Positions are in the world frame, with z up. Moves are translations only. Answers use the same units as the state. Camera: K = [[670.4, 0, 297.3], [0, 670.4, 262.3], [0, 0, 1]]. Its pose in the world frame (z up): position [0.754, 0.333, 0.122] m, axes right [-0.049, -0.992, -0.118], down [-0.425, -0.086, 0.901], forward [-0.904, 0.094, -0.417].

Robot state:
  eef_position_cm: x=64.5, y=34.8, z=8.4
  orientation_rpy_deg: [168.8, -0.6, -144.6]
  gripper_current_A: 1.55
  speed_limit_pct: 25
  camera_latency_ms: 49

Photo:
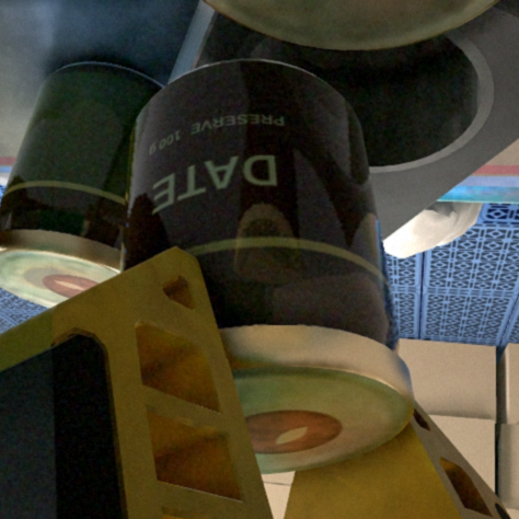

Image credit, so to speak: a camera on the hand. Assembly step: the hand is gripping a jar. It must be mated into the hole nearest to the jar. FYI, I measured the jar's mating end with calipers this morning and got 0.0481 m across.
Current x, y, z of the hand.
x=64.5, y=34.8, z=8.4
